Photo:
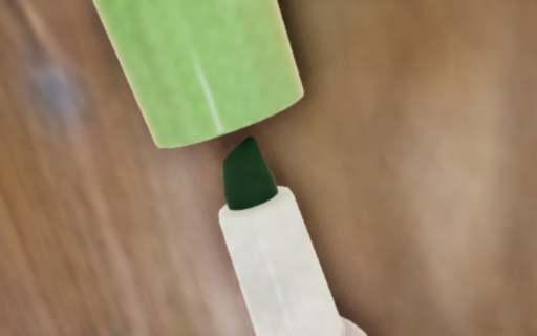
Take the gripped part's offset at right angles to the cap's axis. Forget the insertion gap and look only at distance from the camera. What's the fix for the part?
Move it away from the camera.
